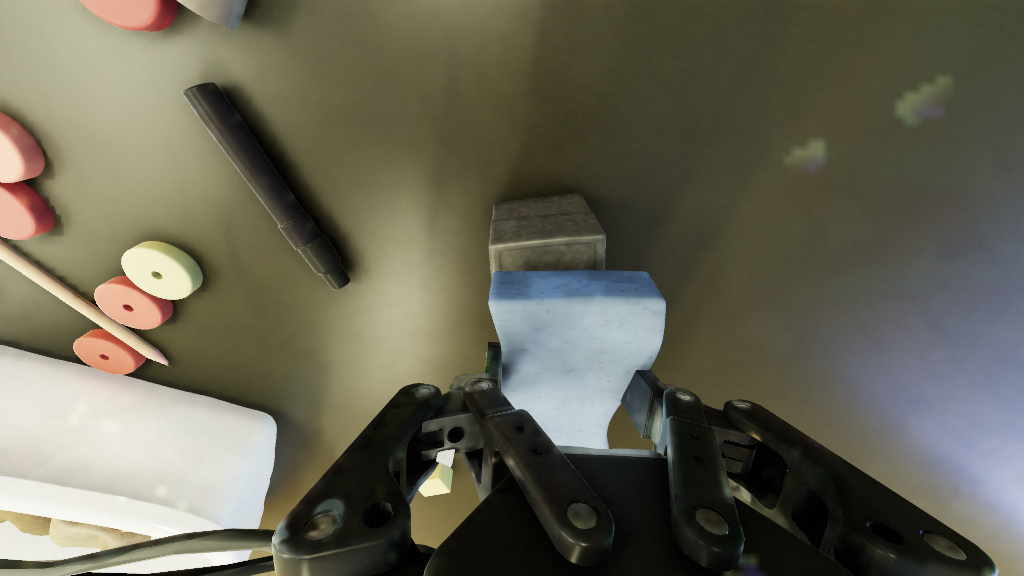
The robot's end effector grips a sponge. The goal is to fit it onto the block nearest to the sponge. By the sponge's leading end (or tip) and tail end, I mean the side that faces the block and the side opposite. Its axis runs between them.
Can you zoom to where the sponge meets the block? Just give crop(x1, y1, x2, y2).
crop(380, 140, 700, 460)
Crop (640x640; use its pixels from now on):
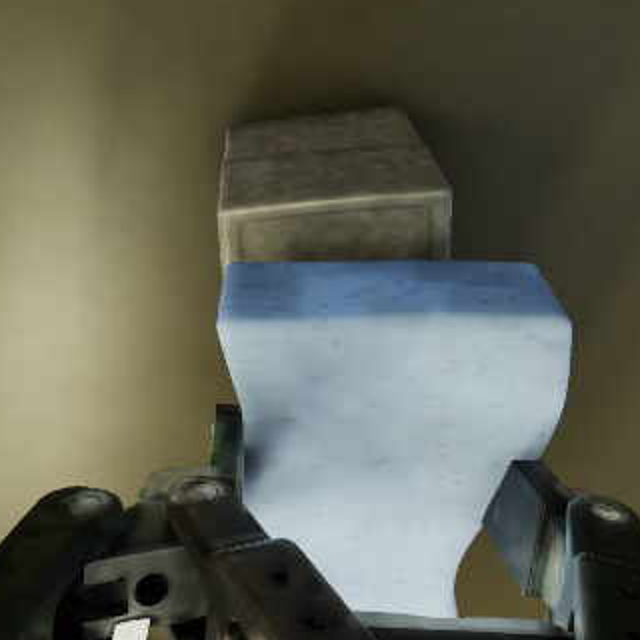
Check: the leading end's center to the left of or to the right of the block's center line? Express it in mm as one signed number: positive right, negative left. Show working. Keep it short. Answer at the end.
Leading end at (355,435), block at (341,417)
Gap along the axis ≈ 7.2 mm
Pushed straight on, it lands at (351,415)
Its miss has a component of 10.0 px right
Scale that way ≈ 3.86 px/mm
Offset = 10.0 / 3.86 = 2.6 mm
=> +2.6
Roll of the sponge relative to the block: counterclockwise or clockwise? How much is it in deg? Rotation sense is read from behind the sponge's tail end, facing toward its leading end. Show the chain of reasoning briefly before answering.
Across its leading end, its midline runs from (220,429) to (487,441)
Matched to the block, that would run from (222,443) to (491,427)
So it's rolled about 9° clockwise
=> clockwise, 9°
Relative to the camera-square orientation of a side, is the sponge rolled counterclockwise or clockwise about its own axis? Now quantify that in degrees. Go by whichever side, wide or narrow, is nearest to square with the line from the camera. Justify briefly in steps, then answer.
Across its leading end, its midline runs from (220,429) to (487,441)
Square to the camera, that would run from (223,449) to (491,420)
So it's rolled about 13° clockwise
=> clockwise, 13°
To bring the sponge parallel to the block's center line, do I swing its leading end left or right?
left
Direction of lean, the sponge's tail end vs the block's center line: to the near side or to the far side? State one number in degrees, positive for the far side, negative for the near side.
+4
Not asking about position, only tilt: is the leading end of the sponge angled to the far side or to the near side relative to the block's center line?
near side
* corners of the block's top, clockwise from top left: (212,207), (456,185), (429,559), (265,570)
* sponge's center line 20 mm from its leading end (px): (364,503)
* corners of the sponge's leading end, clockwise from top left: (229,243), (560,262), (438,562), (215,553)
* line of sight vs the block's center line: 44°
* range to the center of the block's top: 18.2 cm
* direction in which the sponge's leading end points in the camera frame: [0.00, -0.62, 0.79]
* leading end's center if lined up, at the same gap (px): (345,437)
